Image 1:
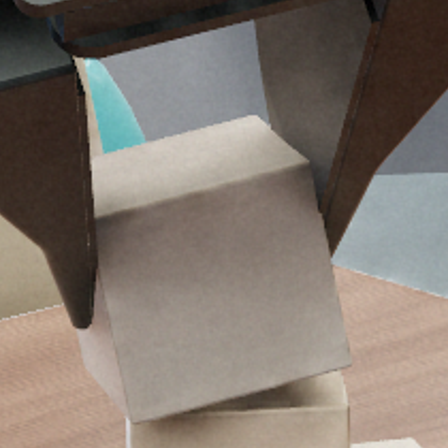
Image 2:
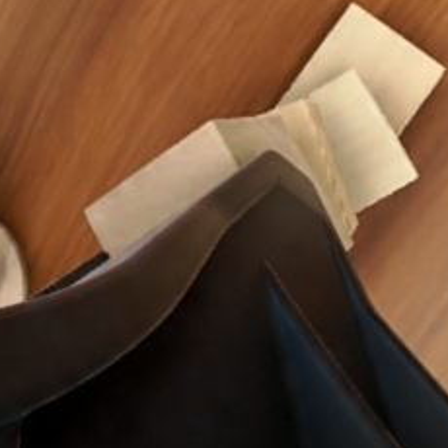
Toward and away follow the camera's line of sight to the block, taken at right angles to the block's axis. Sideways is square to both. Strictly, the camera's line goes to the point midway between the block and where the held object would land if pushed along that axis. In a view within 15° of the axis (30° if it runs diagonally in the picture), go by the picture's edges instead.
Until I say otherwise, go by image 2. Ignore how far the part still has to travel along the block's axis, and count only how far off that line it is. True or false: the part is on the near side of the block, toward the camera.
False
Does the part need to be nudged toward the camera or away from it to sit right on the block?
Toward it
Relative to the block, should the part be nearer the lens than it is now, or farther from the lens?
Nearer
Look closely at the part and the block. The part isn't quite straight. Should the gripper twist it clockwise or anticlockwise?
clockwise
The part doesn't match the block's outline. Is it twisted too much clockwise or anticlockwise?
anticlockwise
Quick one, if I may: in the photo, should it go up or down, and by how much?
Up, 4 mm
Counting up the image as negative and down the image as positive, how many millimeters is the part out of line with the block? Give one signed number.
+4 mm
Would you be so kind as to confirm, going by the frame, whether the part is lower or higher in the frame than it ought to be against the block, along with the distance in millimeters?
Lower, 4 mm
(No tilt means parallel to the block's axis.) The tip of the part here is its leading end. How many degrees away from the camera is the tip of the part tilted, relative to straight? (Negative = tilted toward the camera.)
-9°
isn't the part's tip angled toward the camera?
yes
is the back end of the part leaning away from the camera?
yes
